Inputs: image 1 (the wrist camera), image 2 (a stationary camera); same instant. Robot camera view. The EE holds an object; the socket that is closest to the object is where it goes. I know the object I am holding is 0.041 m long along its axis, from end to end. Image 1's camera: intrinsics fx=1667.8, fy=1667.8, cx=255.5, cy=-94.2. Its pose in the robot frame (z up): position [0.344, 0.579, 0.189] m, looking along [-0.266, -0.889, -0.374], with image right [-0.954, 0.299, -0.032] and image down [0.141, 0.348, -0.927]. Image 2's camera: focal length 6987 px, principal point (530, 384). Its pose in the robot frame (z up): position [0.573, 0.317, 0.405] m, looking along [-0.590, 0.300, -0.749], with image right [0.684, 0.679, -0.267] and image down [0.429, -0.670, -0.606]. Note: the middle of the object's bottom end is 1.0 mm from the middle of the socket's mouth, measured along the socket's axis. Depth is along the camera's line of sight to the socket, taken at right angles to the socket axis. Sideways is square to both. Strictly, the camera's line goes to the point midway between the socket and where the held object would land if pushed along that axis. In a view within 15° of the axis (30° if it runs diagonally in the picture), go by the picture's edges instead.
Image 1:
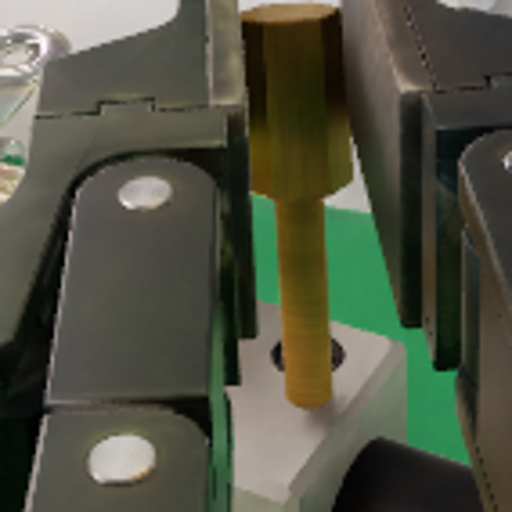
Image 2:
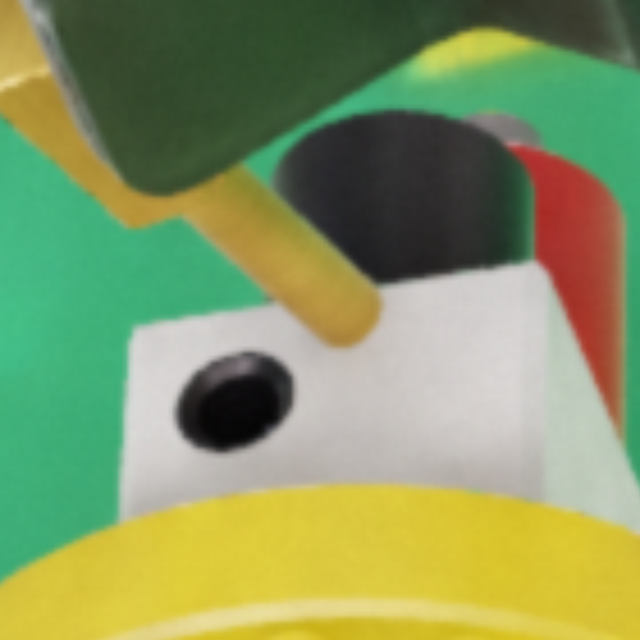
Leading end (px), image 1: (309, 402)
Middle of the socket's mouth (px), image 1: (308, 354)
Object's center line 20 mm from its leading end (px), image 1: (299, 214)
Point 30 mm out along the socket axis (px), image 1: (301, 111)
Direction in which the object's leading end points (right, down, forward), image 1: [0.05, 0.99, 0.12]
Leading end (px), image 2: (354, 319)
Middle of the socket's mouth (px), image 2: (234, 402)
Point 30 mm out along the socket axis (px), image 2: (86, 102)
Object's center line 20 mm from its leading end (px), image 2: (195, 174)
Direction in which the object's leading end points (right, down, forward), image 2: [0.47, 0.44, 0.77]
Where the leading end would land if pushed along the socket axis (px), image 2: (358, 329)
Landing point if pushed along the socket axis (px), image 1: (310, 410)
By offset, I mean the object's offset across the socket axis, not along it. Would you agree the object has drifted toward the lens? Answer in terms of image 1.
Yes
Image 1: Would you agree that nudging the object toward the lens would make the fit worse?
Yes
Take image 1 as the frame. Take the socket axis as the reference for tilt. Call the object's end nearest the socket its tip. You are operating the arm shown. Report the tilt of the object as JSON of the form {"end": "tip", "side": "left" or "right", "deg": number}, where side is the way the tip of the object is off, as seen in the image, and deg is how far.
{"end": "tip", "side": "right", "deg": 2}
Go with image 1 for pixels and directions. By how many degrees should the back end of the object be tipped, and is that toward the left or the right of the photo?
2°, toward the right.
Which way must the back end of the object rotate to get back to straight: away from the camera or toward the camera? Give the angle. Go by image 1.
Toward the camera, 15°
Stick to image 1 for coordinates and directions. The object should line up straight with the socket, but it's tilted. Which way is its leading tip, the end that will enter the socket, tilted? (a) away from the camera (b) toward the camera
b
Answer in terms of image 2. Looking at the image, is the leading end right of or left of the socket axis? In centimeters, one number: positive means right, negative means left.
+0.9
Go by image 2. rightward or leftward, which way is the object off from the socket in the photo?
rightward
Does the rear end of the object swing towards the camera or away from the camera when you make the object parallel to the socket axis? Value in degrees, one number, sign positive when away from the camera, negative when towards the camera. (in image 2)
+3
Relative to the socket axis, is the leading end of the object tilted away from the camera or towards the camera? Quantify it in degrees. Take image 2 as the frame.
3° away
